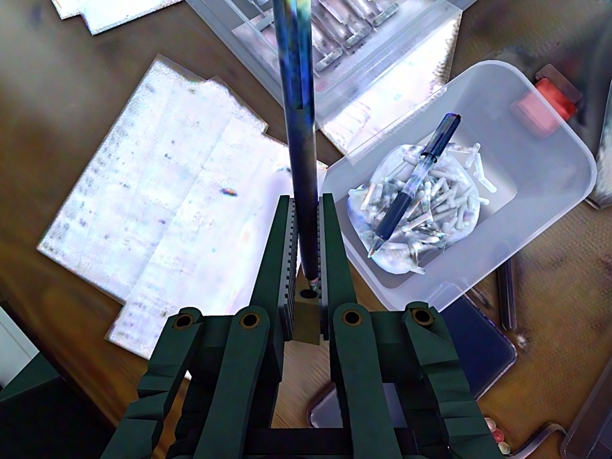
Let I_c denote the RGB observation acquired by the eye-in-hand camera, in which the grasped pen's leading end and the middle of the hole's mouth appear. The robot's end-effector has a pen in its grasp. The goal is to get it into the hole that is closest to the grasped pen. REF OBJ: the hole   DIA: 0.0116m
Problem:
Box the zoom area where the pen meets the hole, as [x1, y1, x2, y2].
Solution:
[260, 220, 360, 320]
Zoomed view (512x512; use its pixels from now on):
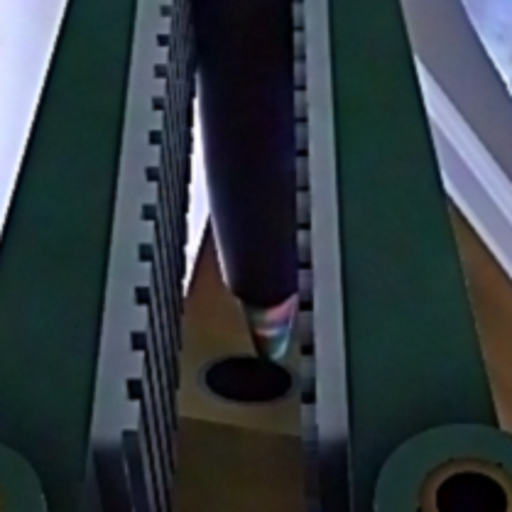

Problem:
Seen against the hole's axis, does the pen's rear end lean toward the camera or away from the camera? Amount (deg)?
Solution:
26° toward

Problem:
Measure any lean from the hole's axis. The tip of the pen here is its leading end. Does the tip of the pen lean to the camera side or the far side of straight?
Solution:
It leans to the far side, by 26°.

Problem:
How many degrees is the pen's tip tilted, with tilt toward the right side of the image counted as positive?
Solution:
5°

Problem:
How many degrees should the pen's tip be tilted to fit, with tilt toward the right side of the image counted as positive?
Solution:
-5°

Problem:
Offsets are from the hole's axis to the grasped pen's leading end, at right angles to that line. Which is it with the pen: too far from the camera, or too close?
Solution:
Too far from the camera, 3.1 mm.

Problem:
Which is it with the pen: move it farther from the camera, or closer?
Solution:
Move it closer to the camera, 3.1 mm.
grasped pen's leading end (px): (271, 359)
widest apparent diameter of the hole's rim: 87 px
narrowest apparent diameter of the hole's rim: 45 px
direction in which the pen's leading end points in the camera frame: [0.06, 0.72, 0.69]
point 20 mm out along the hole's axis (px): (255, 239)
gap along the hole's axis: 0.14 cm
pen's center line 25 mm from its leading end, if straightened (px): (280, 183)
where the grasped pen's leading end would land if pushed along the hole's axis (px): (271, 368)
